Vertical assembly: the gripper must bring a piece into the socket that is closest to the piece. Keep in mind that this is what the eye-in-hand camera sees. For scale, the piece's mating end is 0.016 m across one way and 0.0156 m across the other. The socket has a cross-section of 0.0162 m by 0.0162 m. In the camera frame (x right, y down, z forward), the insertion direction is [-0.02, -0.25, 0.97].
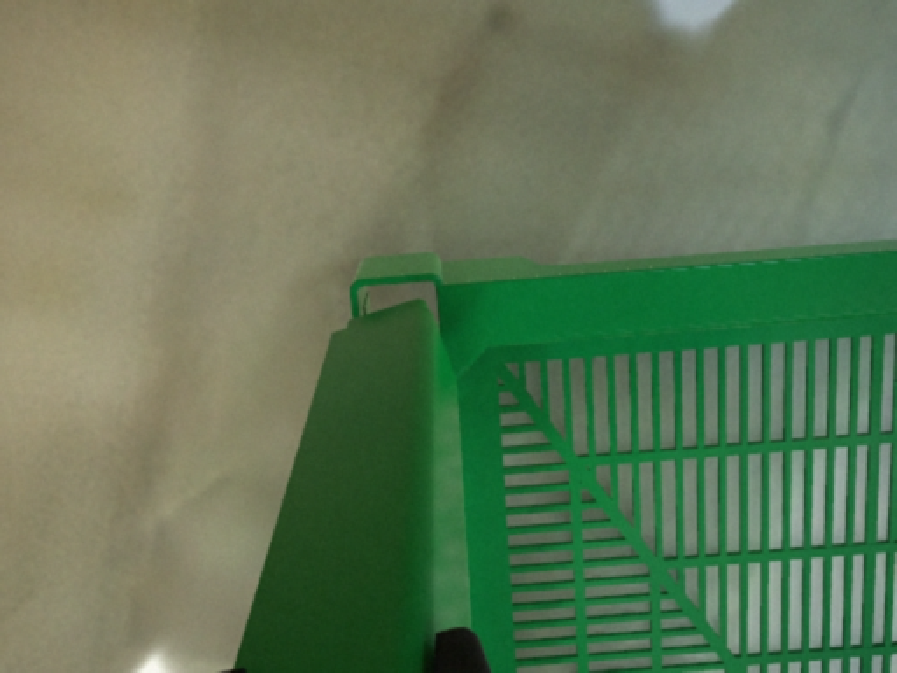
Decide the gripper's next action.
Tilt the piece's back end 4.4° toward the top of the picture, pivoting on its leading end. Roll it 13.5° clockwise, as seen from its back end. Shift the piece 3 mm toward the top of the picture. Then slide it straight in.
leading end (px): (399, 343)
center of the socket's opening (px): (399, 322)
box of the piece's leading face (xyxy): [348, 296, 448, 389]
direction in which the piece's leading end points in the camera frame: [-0.01, -0.33, 0.95]
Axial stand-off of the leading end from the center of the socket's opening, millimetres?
Hard to tell when looking along the axis: about 0 to 19 mm. A side view would help.
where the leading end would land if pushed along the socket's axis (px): (400, 334)
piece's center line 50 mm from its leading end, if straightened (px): (390, 430)
